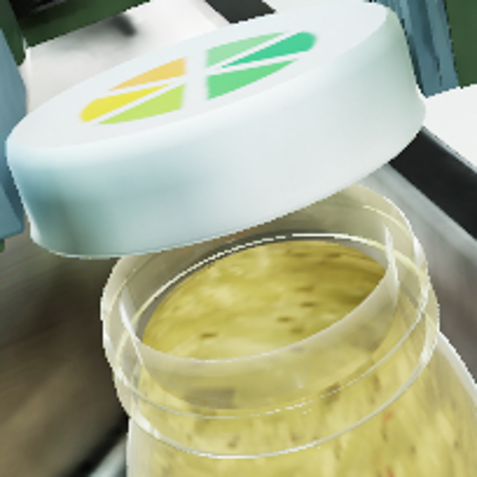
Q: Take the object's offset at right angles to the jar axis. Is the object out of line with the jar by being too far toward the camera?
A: Yes

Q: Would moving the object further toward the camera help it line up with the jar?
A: No

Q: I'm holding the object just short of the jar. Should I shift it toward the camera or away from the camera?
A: I should shift it away from the camera.

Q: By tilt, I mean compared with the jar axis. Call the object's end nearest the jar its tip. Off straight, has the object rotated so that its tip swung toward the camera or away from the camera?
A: Toward the camera

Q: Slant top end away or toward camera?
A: toward
